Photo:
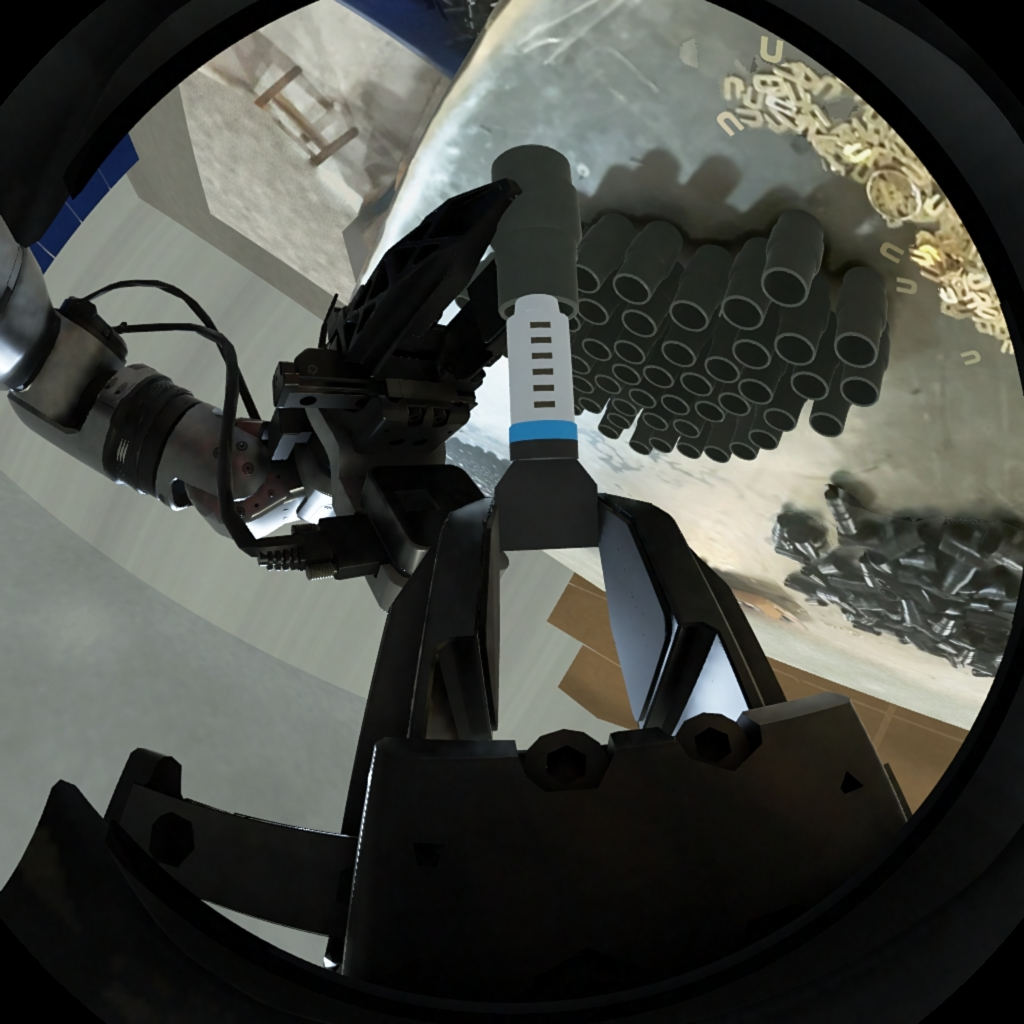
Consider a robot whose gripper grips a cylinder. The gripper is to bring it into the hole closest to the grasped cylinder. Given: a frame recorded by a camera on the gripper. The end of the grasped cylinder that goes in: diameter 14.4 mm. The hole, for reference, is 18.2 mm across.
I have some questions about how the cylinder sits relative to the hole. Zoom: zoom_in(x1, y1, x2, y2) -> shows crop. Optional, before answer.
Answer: zoom_in(430, 230, 730, 530)
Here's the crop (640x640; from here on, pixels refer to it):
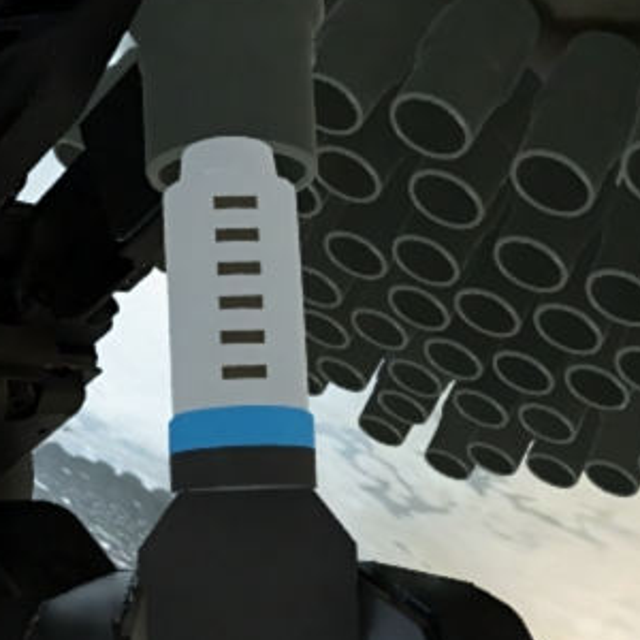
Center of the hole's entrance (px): (232, 177)
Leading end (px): (227, 154)
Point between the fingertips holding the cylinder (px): (247, 584)
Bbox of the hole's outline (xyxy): [157, 148, 307, 202]
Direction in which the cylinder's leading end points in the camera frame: [-0.04, -1.00, -0.05]
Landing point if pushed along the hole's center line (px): (226, 143)
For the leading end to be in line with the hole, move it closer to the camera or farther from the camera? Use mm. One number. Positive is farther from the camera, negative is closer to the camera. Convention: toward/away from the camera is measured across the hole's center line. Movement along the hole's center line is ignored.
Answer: 10.7
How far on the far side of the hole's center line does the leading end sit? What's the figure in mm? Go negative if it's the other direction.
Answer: -10.7
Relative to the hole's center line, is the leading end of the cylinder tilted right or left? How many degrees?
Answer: 0.4° left
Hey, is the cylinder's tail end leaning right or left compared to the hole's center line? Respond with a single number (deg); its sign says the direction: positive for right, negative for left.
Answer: 0.4
